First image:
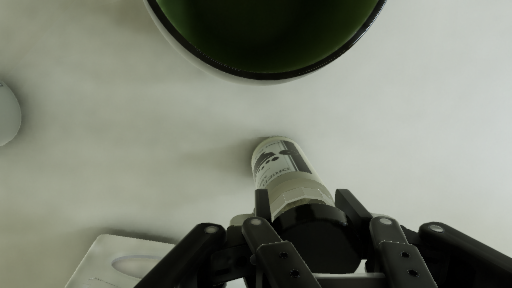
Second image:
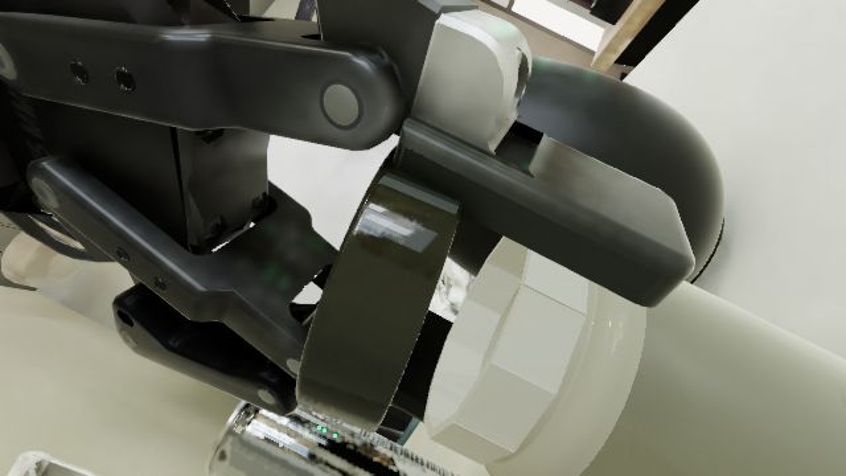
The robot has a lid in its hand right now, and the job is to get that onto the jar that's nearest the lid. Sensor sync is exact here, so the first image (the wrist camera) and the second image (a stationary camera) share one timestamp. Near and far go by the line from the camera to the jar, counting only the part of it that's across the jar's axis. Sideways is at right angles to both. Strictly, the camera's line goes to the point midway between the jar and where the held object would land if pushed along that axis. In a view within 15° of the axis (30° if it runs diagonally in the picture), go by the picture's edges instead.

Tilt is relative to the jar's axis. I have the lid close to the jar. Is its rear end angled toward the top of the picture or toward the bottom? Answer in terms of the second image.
Bottom

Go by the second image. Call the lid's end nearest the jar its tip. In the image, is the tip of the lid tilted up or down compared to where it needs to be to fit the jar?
up

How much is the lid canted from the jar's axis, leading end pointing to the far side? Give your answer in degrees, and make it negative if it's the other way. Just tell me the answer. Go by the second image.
0
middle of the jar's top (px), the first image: (304, 227)
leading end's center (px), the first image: (310, 239)
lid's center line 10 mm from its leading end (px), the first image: (314, 255)
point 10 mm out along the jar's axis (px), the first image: (309, 239)
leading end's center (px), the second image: (422, 292)
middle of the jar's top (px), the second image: (474, 319)
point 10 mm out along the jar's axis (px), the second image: (421, 293)
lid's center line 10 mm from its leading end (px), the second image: (367, 271)
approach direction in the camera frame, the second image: [0.90, 0.44, -0.01]
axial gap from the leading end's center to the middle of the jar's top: 10 mm
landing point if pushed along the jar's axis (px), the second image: (475, 318)
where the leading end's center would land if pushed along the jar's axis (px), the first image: (305, 227)
